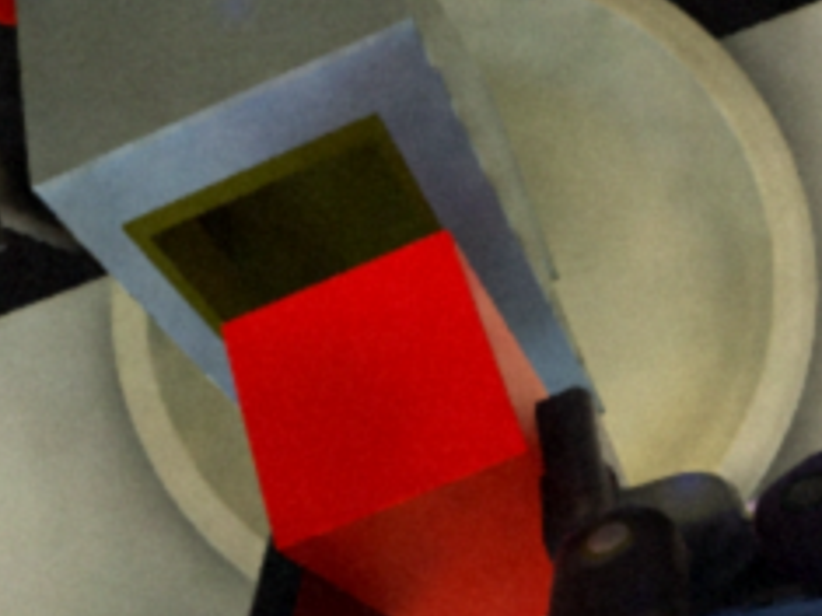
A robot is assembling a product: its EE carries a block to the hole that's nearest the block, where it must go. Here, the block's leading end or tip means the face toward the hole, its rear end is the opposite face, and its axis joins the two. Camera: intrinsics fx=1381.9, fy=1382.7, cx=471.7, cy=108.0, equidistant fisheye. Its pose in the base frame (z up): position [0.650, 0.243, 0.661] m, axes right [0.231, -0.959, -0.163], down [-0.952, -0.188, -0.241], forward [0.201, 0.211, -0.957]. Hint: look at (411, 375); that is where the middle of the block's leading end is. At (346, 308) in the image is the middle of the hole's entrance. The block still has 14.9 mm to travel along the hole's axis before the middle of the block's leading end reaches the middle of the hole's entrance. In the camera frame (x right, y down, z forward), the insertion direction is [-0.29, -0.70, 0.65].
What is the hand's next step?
Tilt the block's rear end 4° to the near side, pivoting on its leading end. Shift the block 6 mm left and 2 mm to the far side. Then guide it straight in.
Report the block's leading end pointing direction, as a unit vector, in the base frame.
[0.76, 0.55, -0.35]
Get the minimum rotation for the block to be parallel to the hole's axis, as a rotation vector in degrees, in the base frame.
[-2, 3, 0]
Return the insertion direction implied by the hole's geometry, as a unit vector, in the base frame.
[0.73, 0.54, -0.41]
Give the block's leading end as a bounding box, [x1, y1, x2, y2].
[218, 226, 561, 485]
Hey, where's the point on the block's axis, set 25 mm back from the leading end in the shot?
(467, 544)
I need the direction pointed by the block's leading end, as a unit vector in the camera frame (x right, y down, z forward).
[-0.30, -0.74, 0.61]
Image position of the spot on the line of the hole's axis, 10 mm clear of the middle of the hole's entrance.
(363, 366)
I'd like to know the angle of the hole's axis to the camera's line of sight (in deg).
55°
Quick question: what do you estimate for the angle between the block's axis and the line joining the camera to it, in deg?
62°
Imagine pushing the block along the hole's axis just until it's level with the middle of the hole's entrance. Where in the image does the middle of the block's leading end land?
(383, 287)
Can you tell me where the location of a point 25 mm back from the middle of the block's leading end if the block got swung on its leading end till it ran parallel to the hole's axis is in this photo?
(465, 539)
